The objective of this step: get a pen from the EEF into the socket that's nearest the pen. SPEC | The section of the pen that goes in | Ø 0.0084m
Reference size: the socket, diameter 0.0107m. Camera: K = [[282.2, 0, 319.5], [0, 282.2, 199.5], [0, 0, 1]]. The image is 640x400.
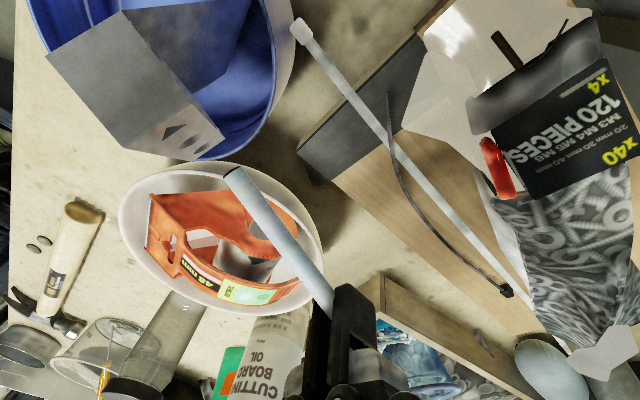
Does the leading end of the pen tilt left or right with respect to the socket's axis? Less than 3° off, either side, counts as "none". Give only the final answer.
none

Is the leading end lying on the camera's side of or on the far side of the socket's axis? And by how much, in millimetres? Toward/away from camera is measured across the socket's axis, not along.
2 mm to the far side

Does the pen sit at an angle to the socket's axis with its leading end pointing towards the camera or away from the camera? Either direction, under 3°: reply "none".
Away

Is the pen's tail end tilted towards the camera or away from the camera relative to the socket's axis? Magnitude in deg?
4.7° towards

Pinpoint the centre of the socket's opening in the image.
(191,140)

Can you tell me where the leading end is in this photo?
(231,171)

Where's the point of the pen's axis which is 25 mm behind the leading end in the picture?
(270,222)

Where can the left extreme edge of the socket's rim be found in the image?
(179,149)

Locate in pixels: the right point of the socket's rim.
(204,132)

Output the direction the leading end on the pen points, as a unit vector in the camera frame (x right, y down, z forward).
[-0.58, -0.81, -0.11]

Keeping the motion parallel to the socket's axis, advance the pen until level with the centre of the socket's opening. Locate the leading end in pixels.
(203,135)

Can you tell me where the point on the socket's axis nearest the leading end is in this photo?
(221,177)

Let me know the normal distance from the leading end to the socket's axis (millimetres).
5
